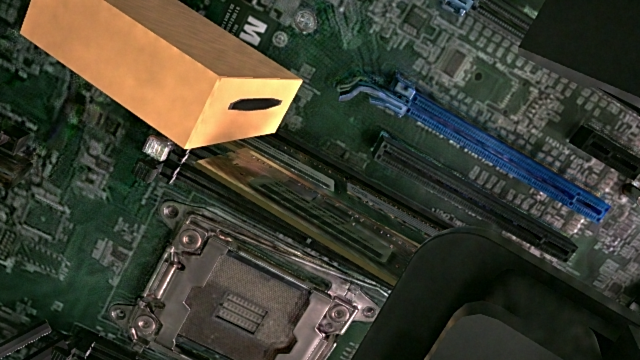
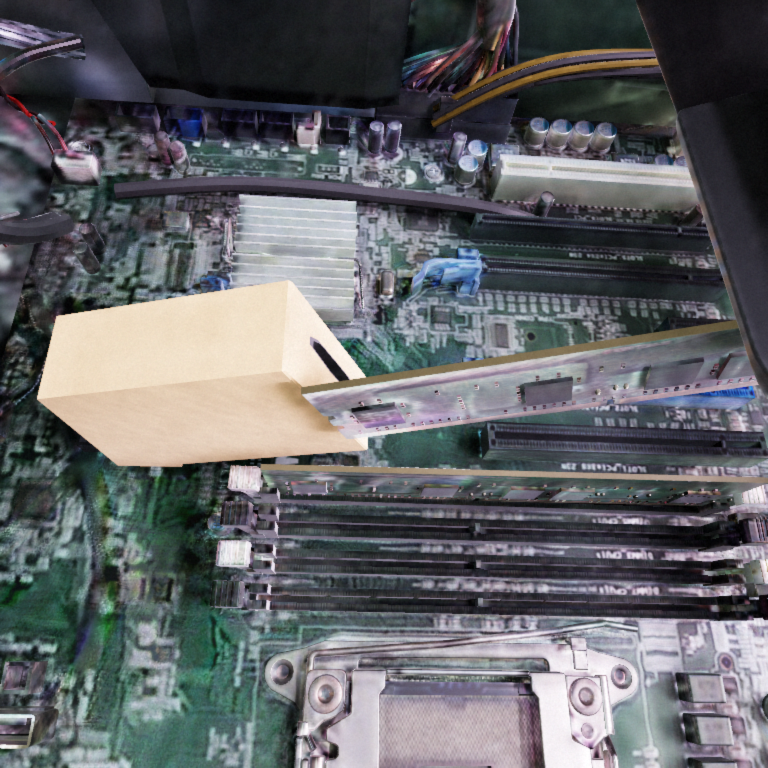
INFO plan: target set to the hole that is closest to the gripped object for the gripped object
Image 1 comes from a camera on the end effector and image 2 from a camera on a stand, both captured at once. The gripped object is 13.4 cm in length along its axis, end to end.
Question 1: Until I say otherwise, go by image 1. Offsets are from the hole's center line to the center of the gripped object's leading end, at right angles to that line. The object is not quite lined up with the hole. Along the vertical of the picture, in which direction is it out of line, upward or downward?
Downward
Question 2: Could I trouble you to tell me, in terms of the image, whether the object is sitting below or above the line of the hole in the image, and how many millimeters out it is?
Below, 18.1 mm
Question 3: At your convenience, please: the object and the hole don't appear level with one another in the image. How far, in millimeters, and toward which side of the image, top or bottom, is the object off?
Toward the bottom, 18.1 mm
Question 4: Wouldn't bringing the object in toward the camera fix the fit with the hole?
No
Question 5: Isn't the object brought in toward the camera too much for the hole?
Yes
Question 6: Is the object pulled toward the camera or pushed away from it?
pulled
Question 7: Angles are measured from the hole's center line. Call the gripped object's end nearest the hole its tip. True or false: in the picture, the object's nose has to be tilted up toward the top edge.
True
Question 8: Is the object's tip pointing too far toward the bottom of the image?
Yes
